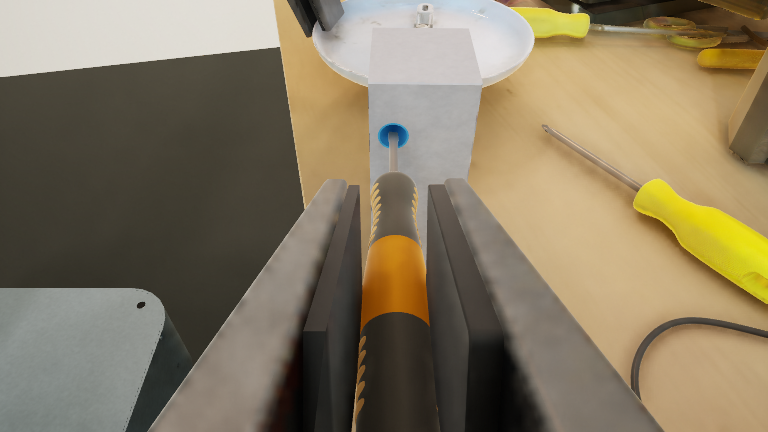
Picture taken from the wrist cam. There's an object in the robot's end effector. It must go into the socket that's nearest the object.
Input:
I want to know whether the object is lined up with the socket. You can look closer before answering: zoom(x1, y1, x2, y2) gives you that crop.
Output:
zoom(340, 80, 440, 180)
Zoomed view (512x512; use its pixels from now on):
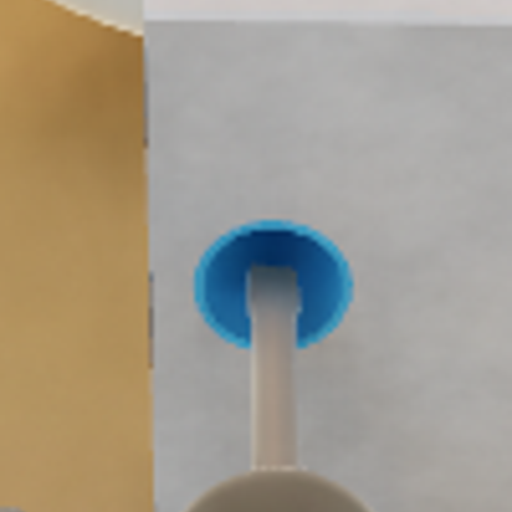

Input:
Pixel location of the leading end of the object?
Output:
(273, 271)

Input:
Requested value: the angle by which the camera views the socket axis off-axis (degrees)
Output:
35°

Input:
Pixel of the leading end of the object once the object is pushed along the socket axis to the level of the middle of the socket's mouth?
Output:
(273, 264)

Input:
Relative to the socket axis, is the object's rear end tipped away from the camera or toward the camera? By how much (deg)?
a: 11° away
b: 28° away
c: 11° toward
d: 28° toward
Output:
c

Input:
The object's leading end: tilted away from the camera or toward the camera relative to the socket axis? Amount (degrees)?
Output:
away, 11°

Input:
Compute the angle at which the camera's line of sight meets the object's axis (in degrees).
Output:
23°

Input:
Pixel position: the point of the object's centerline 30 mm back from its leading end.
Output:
(277, 471)

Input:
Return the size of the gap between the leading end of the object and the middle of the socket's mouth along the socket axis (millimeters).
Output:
0.8 mm

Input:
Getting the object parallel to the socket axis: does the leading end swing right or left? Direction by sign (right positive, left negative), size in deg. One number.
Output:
1

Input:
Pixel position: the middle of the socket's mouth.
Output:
(272, 288)

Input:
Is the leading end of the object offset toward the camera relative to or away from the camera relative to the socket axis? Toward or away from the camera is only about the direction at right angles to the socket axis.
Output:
toward

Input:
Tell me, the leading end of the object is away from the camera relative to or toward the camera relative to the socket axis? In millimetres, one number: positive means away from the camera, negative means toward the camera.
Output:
-2.0

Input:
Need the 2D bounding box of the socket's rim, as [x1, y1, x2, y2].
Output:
[202, 228, 343, 345]

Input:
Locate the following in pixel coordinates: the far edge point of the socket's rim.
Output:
(272, 345)
